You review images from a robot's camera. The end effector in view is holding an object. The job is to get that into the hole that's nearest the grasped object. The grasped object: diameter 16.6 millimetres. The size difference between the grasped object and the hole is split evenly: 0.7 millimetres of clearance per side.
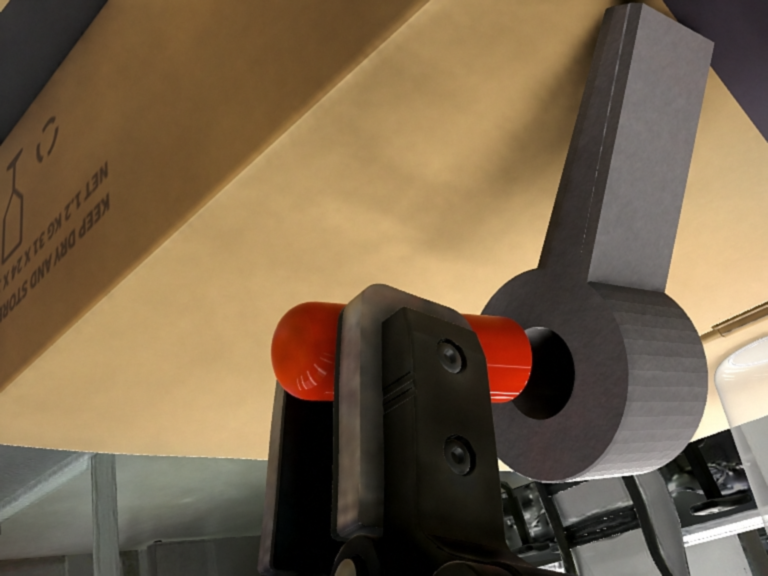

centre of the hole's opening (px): (537, 372)
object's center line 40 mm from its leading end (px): (324, 351)
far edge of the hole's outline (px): (504, 371)
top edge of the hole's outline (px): (538, 326)
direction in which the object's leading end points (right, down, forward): [0.82, 0.09, 0.56]
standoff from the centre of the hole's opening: 6 mm
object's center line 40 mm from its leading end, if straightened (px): (326, 351)

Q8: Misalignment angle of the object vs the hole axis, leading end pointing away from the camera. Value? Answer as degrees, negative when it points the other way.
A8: -1

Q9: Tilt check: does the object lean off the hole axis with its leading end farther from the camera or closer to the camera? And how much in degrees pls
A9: closer, 1°

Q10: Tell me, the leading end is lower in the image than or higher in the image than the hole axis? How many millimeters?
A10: higher, 2 mm

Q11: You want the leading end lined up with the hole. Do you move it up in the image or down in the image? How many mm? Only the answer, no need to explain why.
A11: down, 2 mm

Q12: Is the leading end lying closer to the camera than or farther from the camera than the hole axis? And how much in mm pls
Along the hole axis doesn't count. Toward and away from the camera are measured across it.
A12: farther, 4 mm

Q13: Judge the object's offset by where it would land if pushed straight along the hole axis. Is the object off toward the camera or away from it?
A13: away
